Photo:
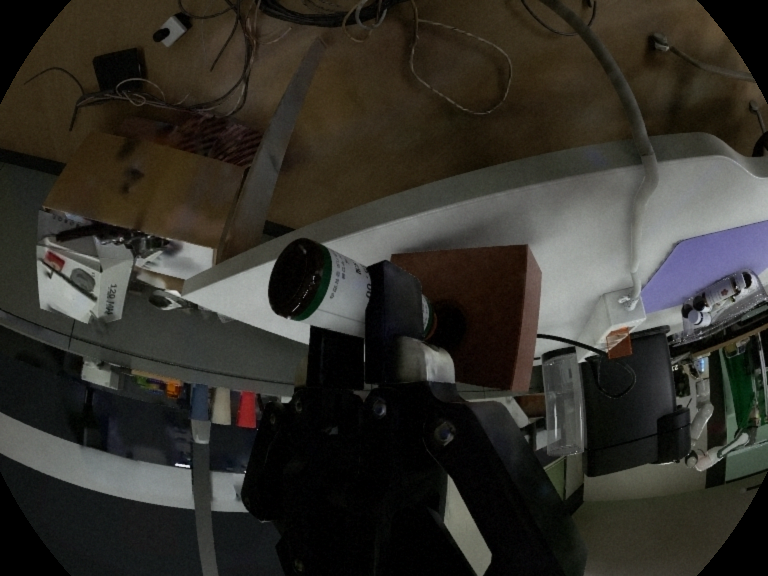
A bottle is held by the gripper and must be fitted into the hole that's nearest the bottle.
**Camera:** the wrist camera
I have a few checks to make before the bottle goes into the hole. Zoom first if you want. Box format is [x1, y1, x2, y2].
[170, 140, 510, 480]
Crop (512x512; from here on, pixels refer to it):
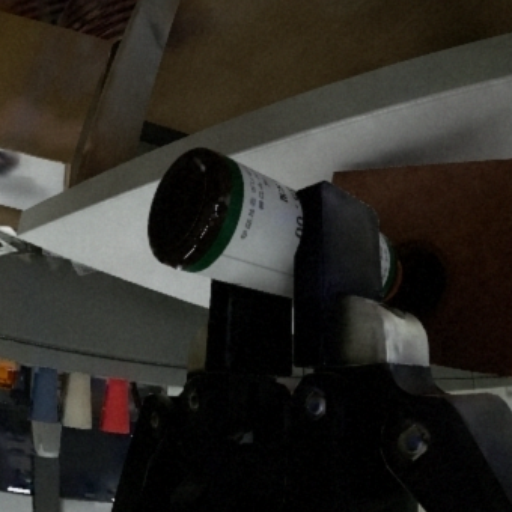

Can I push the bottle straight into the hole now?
Not yet. Shift the bottle 2 mm toward the top of the picture and 5 mm to the far side. Then guide it straight in.
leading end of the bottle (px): [379, 276]
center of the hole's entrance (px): [410, 282]
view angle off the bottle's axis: 34°
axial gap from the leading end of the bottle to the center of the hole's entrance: 26 mm
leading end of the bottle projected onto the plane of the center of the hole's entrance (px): [418, 292]
